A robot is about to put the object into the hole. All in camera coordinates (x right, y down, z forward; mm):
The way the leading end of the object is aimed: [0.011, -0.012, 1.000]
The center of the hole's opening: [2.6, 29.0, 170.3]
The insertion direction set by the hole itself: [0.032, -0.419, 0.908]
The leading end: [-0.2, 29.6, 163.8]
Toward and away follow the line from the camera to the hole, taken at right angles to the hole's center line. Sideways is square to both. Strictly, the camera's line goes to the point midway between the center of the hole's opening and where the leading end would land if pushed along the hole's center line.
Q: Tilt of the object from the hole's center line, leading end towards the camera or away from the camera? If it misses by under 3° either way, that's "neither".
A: away

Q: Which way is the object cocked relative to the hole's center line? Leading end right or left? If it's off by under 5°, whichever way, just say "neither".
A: neither

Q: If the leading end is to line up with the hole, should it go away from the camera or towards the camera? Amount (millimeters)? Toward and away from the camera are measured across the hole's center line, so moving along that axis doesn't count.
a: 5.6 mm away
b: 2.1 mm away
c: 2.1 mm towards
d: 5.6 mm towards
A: b

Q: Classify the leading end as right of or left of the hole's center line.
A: left
